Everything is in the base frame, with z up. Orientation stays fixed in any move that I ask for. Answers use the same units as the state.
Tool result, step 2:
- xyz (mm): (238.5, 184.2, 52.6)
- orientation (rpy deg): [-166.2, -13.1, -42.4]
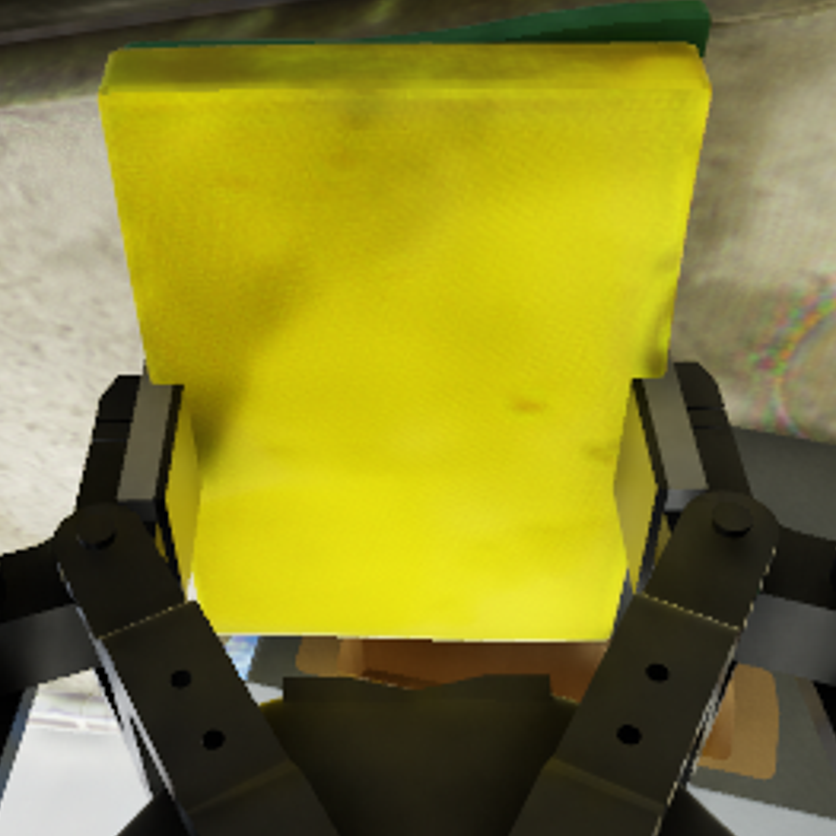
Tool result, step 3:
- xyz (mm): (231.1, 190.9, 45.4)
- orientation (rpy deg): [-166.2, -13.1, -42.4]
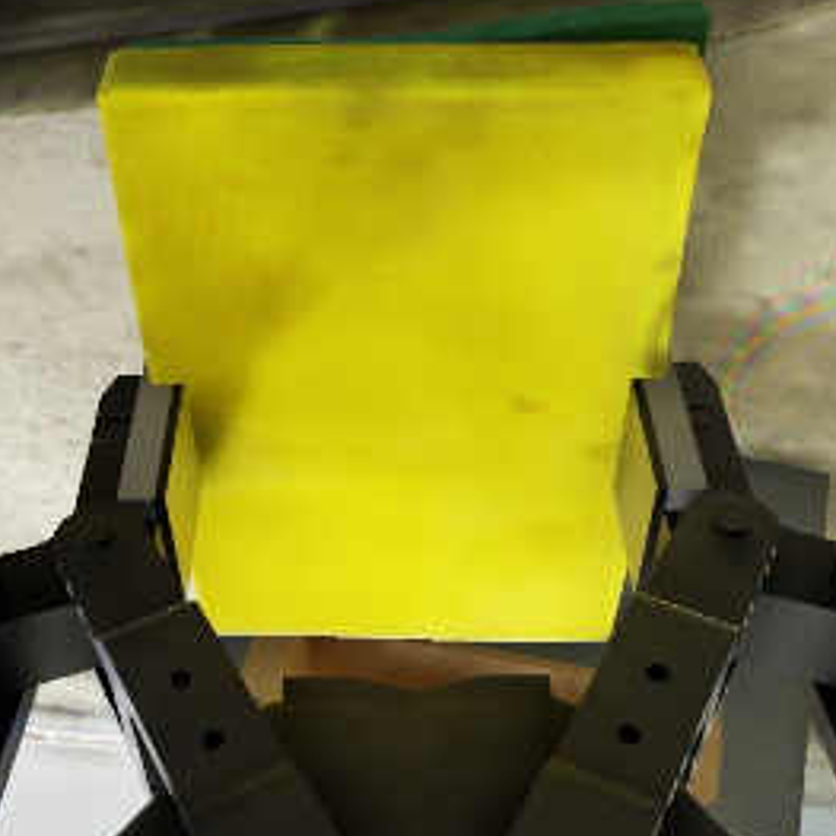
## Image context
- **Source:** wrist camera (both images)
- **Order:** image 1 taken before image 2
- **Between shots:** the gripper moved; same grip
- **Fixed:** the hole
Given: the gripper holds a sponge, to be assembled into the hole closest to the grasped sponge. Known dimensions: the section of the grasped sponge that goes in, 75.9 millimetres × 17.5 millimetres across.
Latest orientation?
[-166.2, -13.1, -42.4]
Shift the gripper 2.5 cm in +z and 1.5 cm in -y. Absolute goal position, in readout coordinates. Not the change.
(231.1, 175.9, 70.4)
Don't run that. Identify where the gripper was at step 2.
(238.5, 184.2, 52.6)
